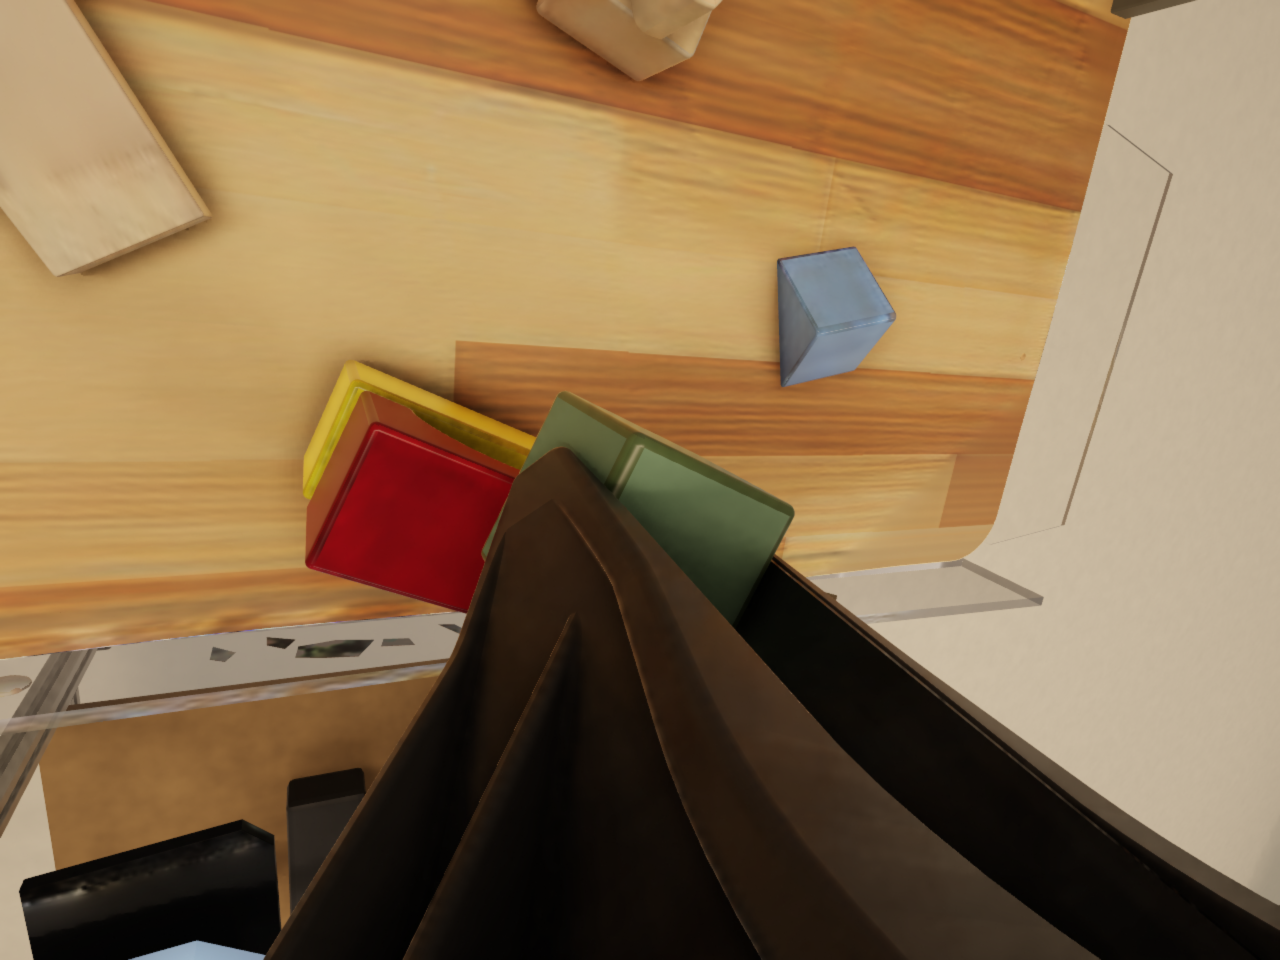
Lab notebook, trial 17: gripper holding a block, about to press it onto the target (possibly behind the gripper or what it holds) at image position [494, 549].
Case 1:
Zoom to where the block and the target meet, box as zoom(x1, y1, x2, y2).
zoom(180, 170, 910, 900)
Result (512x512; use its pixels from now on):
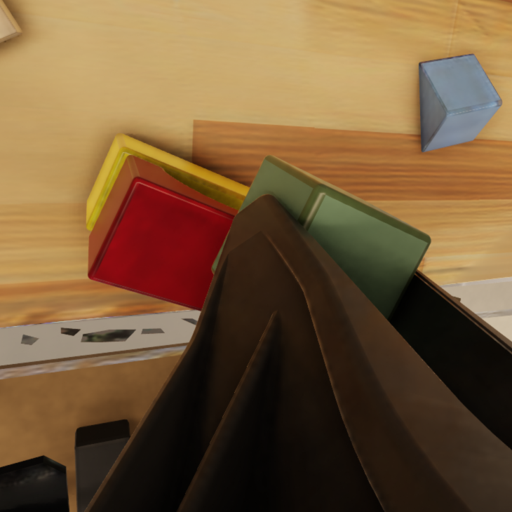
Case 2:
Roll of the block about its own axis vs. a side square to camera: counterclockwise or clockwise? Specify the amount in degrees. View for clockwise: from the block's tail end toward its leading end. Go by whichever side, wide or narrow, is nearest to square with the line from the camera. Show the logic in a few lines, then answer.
Across its leading end, its midline runs from (262, 287) to (317, 177)
Square to the camera, that would run from (248, 279) to (330, 186)
So it's rolled about 17° counterclockwise
Answer: 17 degrees counterclockwise
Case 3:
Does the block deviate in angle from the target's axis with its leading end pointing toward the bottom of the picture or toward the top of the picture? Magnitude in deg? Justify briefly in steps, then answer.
Leading end at (289, 232)
10 mm back along its center line: (306, 247)
If it were straight, that would be at (305, 247)
The difference has a component of 0.1 px toward the top of the picture
At about 4.2 px/mm, that's 0.1 / 4.2 = 0.0 mm
Its tail end leans asin(0.0 / 10) = 0° that way
Answer: 0 degrees
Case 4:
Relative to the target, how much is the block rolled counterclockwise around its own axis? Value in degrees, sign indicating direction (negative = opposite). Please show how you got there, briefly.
Across its leading end, its midline runs from (262, 287) to (317, 177)
Matched to the target, that would run from (262, 287) to (318, 177)
So it's rolled about 0°
Answer: 0
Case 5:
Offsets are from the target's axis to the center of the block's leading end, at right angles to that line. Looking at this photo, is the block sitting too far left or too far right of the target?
It's sitting too far right.
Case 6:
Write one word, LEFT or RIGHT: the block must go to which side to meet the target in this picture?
LEFT
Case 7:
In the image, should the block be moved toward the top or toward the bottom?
Bottom
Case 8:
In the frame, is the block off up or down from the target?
up
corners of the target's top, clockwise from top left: (135, 175), (330, 255), (286, 337), (85, 280)
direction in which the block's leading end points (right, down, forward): [-0.43, -0.30, 0.85]
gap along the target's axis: 23.1 mm
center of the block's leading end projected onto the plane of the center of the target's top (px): (260, 205)
